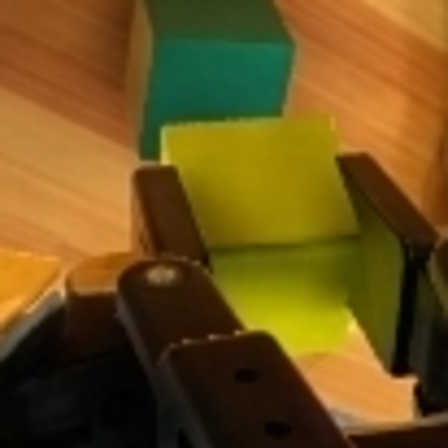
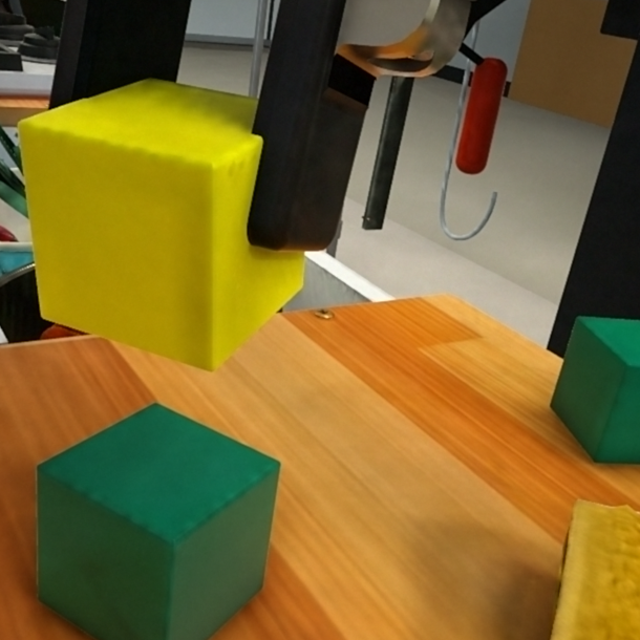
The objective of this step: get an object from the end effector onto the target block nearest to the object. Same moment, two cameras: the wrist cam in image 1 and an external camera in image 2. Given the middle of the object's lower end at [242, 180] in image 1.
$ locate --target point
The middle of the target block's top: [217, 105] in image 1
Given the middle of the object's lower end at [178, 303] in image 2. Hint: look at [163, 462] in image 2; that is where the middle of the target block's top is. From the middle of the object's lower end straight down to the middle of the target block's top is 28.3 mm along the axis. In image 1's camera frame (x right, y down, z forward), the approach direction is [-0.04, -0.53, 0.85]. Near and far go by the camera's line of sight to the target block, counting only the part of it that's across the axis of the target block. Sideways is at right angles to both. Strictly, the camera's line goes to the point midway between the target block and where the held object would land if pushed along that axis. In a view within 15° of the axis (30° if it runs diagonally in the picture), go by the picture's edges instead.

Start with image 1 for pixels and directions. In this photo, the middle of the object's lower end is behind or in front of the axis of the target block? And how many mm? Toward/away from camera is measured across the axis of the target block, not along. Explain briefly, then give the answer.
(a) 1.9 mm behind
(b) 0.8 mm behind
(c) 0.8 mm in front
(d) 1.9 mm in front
Image 1: leading end at [242, 180], target block at [217, 105]
Image 2: leading end at [178, 303], target block at [163, 462]
Let g be the gap along the axis, d the offset away from image 1's camera, and s the offset to the right in image 1
s ≈ 0.1 mm
In image 1 it looks 14.3 mm out along the axis: 0.56 g + 0.83 d = 14.3
In image 2 it looks 24.3 mm out along the axis: 0.82 g - 0.55 d - 0.14 s = 24.3
Solving: g = 28.4 mm, d = -1.9 mm
=> d
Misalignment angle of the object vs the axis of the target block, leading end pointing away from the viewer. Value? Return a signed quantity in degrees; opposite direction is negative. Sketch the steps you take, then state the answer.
If it were straight, the object would be seen about 38° from end-on
It's seen about 45° from end-on
Its back end leans 45 - 38 = 7° away from the viewer, so its leading end points toward the viewer
=> -7
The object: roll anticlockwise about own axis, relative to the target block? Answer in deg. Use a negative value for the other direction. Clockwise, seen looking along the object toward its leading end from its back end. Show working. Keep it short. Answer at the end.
Across its leading end, its midline runs from [161, 186] to [321, 174]
Matched to the target block, that would run from [162, 177] to [319, 182]
So it's rolled about 8° anticlockwise
=> 8
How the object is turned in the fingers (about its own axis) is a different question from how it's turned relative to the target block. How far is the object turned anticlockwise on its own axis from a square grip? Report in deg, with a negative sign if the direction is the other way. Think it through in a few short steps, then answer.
Across its leading end, its midline runs from [161, 186] to [321, 174]
Square in the fingers, that would run from [161, 184] to [320, 176]
So it's rolled about 2° anticlockwise
=> 2
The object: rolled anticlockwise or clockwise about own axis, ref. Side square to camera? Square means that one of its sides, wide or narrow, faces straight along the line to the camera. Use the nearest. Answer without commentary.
clockwise
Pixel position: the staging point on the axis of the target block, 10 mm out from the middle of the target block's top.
[226, 132]
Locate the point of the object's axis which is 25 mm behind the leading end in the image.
[266, 285]
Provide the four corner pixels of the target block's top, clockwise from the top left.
[154, 37], [299, 44], [273, 166], [137, 162]
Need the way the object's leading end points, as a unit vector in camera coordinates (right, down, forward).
[-0.03, -0.63, 0.78]
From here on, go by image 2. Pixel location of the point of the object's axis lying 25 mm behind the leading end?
[175, 144]
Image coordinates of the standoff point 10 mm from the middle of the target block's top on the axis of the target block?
[167, 410]
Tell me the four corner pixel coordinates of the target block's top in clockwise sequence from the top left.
[32, 463], [155, 399], [284, 460], [173, 544]
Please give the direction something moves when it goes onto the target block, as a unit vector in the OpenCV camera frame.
[-0.13, 0.89, 0.44]
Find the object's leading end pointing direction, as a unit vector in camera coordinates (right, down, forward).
[-0.06, 0.85, 0.53]
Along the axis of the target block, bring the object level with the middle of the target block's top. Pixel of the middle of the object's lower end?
[167, 456]
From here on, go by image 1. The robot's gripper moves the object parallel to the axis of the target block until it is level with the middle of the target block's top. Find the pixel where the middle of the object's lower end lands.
[215, 97]
